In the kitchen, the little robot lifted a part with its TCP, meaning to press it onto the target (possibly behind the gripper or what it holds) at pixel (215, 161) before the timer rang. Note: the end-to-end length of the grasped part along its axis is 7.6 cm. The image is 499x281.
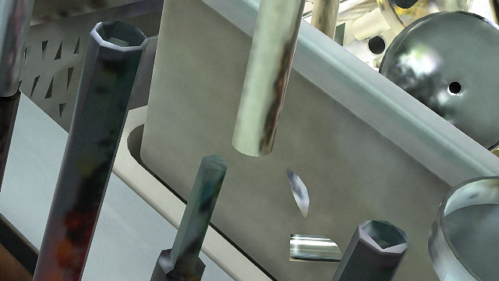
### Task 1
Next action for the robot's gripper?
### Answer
Tilt the part's rear end 5° right, pivoting on its leading end. Move the part 9.2 mm left and 2.2 mm away from the camera. Then guide it straight on.
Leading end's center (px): (252, 145)
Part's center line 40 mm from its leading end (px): (277, 25)
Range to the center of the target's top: 39.2 cm
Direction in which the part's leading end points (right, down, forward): [-0.18, 0.84, 0.51]
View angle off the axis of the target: 57°
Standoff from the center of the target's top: 10.7 mm
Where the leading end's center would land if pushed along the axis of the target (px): (243, 173)
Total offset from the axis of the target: 9.5 mm
